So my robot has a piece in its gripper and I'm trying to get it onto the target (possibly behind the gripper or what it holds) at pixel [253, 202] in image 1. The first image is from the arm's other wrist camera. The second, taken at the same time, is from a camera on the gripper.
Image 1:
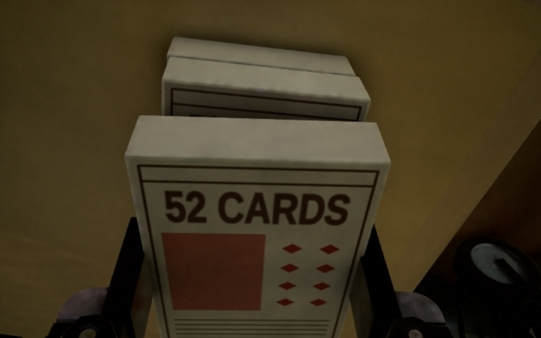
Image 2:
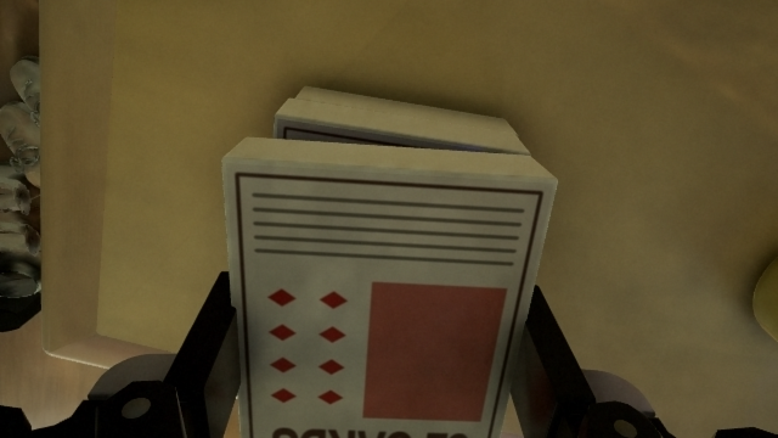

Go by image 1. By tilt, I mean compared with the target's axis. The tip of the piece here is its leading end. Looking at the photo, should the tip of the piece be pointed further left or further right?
It should be pointed further left.

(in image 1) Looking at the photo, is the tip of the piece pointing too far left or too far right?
It's pointing too far right.

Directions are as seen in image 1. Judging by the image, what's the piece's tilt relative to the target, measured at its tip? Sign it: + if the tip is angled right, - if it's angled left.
2°

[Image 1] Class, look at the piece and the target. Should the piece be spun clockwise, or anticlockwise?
clockwise

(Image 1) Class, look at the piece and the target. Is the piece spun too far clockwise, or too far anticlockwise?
anticlockwise

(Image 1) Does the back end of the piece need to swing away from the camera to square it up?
No
